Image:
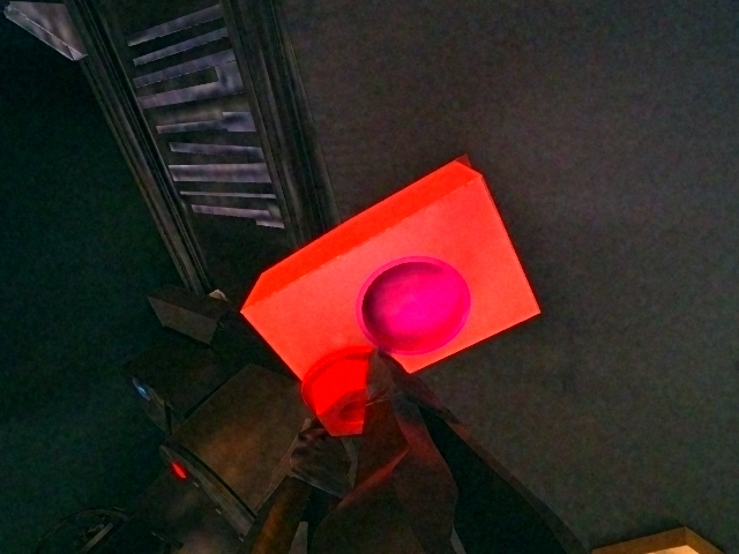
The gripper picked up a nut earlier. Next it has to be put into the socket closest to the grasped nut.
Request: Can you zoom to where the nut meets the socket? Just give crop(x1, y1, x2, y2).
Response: crop(150, 180, 520, 550)
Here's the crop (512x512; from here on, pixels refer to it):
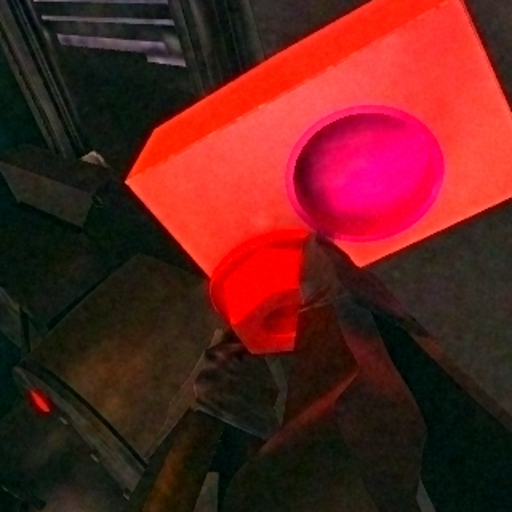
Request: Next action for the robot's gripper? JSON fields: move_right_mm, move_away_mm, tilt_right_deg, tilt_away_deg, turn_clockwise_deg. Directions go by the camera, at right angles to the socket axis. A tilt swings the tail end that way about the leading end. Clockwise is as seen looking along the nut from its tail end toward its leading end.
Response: {"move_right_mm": 25.8, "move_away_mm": -18.2, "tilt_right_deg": -11, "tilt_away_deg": -11, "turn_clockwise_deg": 0}
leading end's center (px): (276, 276)
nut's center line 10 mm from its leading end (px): (285, 309)
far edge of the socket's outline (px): (368, 235)
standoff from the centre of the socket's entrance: 13.6 mm
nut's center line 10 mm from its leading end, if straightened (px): (276, 305)
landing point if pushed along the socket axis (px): (277, 242)
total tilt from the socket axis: 16 deg
